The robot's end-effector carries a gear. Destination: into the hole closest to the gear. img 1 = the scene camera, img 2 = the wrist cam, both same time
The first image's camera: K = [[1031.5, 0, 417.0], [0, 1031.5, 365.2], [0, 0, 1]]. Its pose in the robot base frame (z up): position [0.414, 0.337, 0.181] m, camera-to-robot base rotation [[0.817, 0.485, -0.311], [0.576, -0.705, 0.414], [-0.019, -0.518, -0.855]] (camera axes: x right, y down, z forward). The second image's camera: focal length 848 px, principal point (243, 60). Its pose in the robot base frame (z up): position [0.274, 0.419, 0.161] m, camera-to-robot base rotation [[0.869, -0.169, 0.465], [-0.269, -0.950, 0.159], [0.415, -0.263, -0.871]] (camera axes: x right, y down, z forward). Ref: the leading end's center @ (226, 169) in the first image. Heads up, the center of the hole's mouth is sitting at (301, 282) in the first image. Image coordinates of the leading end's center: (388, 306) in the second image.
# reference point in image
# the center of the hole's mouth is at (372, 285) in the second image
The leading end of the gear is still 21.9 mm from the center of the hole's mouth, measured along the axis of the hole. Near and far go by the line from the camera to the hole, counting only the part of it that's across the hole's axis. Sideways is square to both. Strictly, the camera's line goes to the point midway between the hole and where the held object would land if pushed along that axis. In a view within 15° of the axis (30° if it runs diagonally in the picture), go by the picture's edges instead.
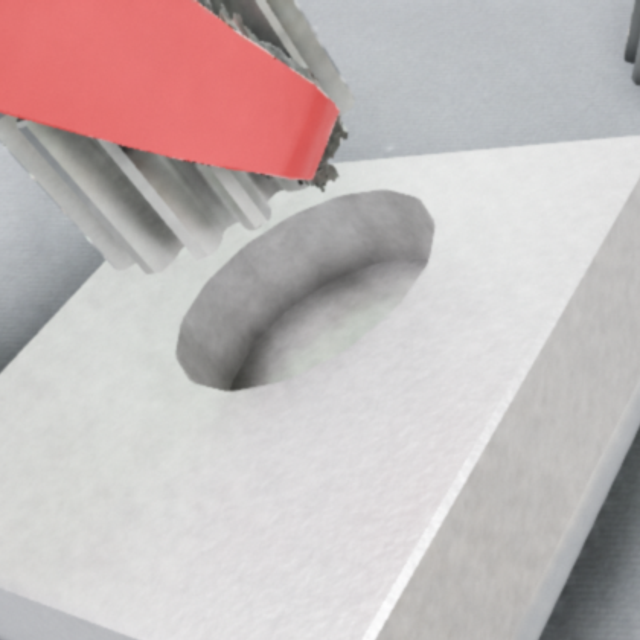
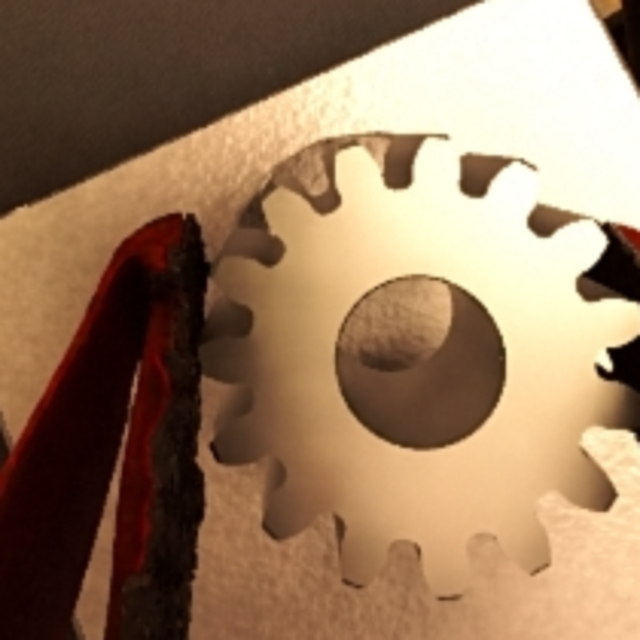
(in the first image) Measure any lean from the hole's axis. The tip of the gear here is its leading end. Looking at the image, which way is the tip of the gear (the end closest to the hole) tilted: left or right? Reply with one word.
right

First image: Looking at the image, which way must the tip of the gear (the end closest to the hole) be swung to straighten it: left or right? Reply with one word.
left

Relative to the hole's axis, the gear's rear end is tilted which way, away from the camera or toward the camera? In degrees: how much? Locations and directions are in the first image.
2 degrees toward

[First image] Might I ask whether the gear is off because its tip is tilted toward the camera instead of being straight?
No

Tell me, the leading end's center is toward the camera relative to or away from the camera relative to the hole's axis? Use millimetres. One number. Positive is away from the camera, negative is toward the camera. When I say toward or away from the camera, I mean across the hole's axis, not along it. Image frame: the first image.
0

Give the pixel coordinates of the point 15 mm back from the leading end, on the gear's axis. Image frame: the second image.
(405, 335)

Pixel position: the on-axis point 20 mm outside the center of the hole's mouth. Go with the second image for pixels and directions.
(384, 304)

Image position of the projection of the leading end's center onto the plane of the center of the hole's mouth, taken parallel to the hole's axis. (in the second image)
(374, 285)

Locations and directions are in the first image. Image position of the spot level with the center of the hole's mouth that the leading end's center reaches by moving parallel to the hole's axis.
(302, 283)
